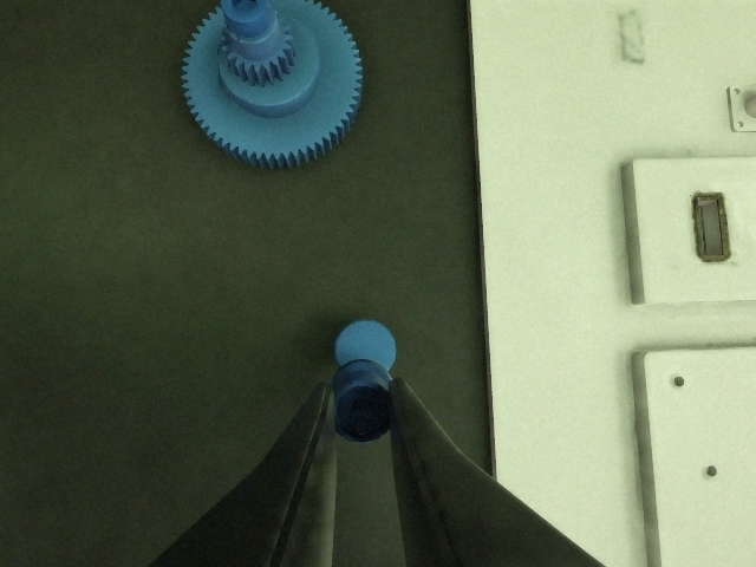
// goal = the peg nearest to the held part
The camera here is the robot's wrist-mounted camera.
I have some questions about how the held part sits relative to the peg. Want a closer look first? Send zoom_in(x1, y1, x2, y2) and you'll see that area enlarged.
zoom_in(260, 270, 460, 470)
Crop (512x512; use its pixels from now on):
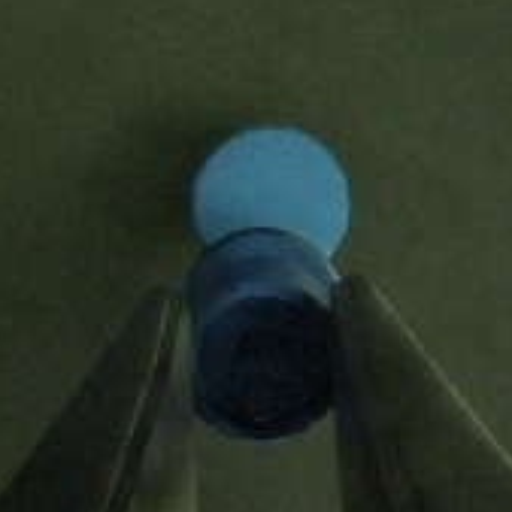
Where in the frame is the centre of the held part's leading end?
[261, 304]
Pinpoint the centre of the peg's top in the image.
[270, 204]
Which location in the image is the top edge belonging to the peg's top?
[270, 124]
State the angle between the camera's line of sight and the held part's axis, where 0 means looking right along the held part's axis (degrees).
18
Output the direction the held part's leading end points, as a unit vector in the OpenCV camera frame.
[-0.03, -0.12, 0.99]
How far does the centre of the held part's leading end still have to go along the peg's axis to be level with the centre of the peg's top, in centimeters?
Unclear from nearly end-on: probably 0.80 to 2.30 cm. A look from the side would help.
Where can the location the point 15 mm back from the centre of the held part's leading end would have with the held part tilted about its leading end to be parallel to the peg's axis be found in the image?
[263, 320]
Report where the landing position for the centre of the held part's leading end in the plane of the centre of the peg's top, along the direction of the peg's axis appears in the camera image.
[259, 291]
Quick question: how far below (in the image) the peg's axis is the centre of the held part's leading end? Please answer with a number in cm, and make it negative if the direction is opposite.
+0.86
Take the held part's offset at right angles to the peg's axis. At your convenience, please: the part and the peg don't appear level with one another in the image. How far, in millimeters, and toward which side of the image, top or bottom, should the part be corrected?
Toward the top, 8.6 mm
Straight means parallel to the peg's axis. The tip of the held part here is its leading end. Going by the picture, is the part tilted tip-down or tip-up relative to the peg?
tip-up
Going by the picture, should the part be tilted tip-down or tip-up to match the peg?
tip-down
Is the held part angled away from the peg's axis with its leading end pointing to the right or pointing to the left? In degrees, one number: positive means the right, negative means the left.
0
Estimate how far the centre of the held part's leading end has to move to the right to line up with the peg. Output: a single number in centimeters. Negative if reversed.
+0.10
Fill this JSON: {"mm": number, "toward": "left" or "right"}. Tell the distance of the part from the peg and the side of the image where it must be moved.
{"mm": 1.0, "toward": "right"}
